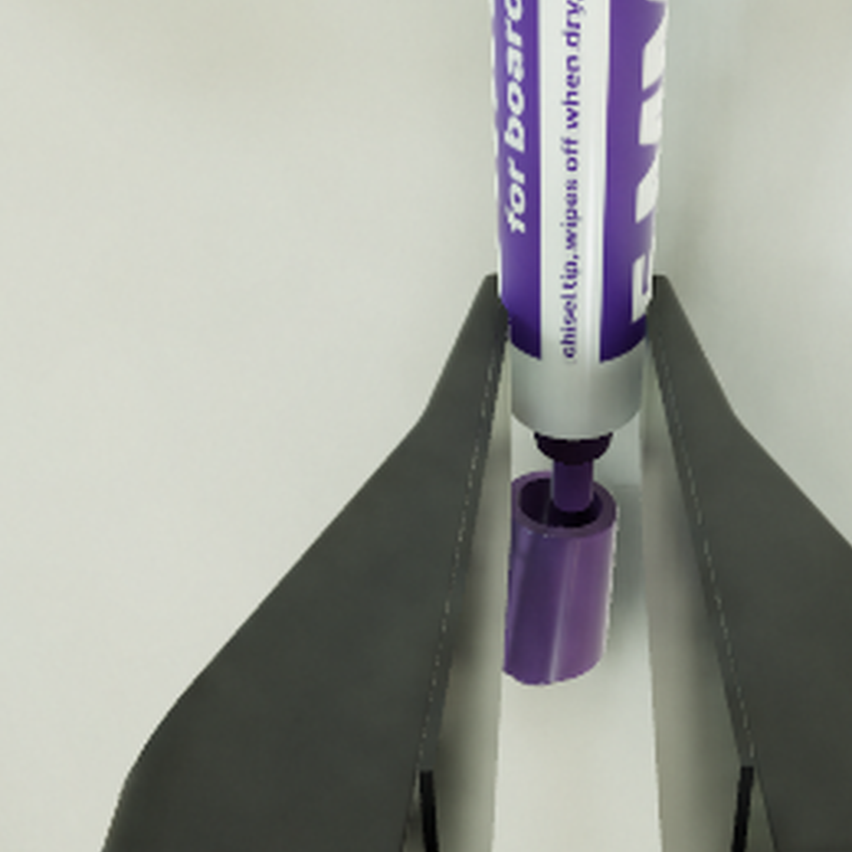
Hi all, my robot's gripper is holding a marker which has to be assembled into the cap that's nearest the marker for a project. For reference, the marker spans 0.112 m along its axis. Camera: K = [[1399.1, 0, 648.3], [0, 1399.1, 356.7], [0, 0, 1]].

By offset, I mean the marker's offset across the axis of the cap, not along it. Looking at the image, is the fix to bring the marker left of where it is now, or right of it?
The fix is to bring it left.

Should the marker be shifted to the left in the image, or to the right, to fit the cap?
It should be shifted to the left.

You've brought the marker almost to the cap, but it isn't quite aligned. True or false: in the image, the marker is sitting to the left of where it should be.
False

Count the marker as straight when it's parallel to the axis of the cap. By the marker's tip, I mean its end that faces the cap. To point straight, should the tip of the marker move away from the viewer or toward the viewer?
toward

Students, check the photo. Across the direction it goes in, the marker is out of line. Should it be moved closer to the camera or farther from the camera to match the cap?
Farther

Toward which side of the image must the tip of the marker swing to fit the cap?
Left

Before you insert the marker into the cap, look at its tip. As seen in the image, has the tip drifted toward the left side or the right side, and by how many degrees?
The right side, 6 degrees

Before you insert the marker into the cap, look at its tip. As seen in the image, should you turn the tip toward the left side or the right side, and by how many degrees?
The left side, 6 degrees
